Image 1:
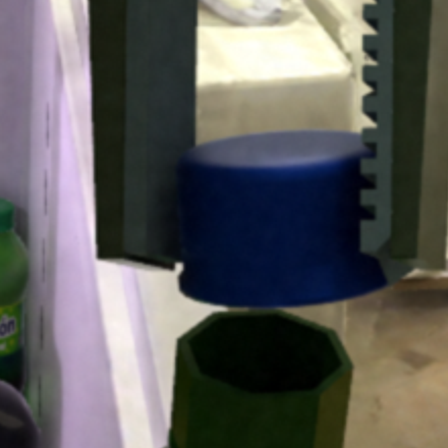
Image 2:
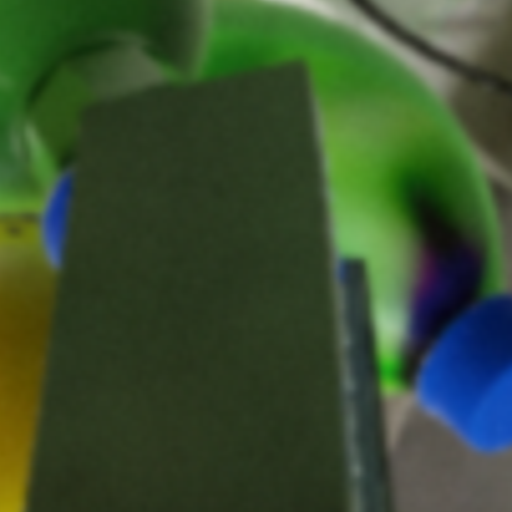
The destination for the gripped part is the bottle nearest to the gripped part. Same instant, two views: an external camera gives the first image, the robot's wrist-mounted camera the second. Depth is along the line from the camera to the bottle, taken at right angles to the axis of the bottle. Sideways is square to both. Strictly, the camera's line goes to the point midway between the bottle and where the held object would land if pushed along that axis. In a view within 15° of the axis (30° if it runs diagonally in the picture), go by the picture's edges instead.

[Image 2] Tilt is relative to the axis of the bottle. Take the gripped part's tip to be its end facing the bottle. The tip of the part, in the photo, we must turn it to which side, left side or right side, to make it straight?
left

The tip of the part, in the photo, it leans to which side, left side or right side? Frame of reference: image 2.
right

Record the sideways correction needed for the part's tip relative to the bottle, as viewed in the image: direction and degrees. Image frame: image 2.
Left, 14°

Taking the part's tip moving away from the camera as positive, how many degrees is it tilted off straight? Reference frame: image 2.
-10°

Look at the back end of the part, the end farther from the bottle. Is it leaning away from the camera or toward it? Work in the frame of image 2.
Away

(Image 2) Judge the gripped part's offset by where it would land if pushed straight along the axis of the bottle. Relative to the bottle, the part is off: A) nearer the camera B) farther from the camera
A

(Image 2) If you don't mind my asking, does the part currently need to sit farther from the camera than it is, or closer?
farther

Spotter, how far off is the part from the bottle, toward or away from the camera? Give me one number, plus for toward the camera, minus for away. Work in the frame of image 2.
+2.6 mm
